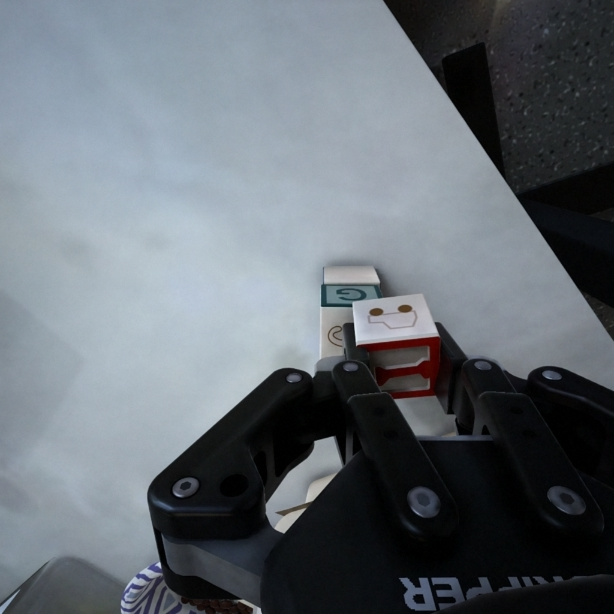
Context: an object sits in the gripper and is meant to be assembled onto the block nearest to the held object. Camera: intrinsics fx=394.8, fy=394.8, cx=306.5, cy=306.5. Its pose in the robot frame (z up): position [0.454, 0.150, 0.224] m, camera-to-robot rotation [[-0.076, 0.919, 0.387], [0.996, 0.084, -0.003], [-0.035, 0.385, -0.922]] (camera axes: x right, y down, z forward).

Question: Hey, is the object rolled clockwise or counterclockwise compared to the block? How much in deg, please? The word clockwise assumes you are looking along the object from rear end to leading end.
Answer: Counterclockwise, 9 degrees
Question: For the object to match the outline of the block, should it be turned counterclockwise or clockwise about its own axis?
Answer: Clockwise
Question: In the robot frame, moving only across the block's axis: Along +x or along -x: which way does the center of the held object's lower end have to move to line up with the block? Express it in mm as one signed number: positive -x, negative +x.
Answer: -9
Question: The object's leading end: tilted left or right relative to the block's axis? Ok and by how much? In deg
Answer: Right, 4 degrees
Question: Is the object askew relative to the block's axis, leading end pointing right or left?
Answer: Right
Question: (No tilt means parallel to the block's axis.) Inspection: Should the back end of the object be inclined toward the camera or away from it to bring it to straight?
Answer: The back end should be inclined 10° toward the camera.
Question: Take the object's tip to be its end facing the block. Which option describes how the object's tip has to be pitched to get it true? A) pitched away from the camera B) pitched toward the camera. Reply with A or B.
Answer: A
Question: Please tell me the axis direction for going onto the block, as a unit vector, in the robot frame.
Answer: [0.00, 0.00, -1.00]
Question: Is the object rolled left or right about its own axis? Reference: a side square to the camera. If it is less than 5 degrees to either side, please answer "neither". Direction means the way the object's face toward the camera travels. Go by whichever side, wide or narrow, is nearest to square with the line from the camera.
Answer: Right
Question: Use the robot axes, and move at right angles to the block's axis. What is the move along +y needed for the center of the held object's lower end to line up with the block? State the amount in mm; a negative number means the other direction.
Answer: -15
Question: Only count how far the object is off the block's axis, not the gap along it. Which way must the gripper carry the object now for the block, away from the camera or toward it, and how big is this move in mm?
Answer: Away from the camera, 3 mm.
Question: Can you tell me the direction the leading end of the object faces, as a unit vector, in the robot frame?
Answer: [-0.19, 0.00, -0.98]
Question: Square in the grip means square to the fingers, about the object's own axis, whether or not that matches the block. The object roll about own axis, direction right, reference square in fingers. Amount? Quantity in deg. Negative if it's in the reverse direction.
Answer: -9
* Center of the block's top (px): [352, 336]
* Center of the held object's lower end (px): [389, 324]
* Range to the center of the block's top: 18.4 cm
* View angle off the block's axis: 27 degrees
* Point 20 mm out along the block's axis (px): [355, 358]
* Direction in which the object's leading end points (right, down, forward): [0.05, -0.55, 0.83]
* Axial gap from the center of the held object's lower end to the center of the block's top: 4 mm
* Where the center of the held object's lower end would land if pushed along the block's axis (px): [388, 321]
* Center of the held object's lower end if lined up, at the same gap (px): [353, 339]
